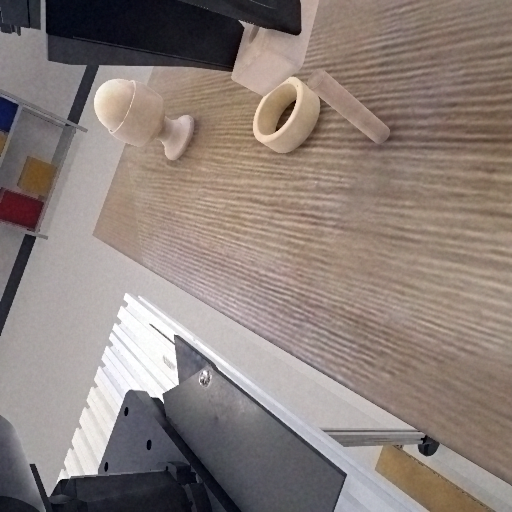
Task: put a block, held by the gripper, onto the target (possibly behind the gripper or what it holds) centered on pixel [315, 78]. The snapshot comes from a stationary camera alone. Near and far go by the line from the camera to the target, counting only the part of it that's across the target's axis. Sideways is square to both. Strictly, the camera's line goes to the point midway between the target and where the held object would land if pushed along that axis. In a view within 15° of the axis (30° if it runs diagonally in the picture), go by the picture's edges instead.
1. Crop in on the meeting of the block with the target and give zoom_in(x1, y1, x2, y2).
zoom_in(200, 0, 370, 170)
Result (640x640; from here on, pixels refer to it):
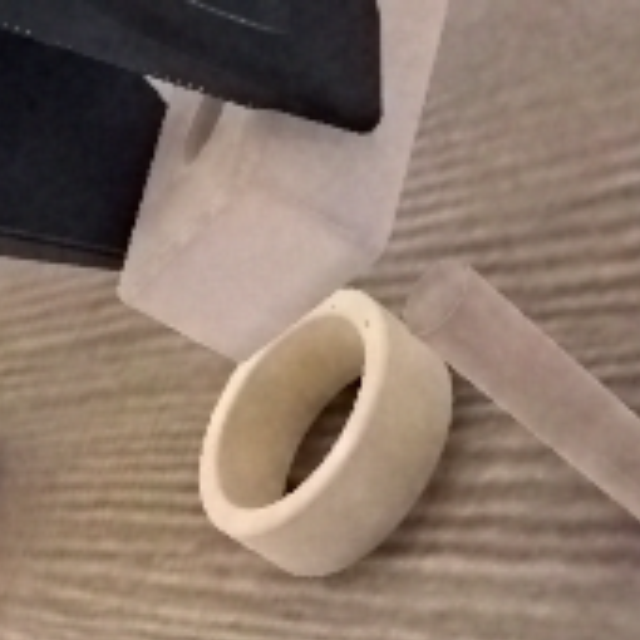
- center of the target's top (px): (433, 294)
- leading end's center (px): (338, 192)
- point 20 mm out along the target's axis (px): (302, 183)
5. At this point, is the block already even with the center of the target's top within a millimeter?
no
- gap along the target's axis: 13.4 mm
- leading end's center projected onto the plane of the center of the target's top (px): (422, 265)
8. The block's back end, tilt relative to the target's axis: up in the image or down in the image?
down
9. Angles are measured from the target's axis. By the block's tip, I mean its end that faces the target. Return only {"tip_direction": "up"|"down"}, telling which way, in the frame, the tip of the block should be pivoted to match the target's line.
{"tip_direction": "down"}
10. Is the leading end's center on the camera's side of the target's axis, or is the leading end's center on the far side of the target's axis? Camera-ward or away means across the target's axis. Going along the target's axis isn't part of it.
far side
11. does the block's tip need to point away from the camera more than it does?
yes
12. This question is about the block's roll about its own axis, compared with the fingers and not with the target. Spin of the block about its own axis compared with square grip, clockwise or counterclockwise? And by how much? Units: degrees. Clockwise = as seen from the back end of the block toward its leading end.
1° clockwise
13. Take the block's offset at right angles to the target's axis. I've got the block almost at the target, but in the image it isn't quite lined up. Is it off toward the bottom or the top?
top
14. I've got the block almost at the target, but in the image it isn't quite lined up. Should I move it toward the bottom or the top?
bottom
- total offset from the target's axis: 5.2 mm
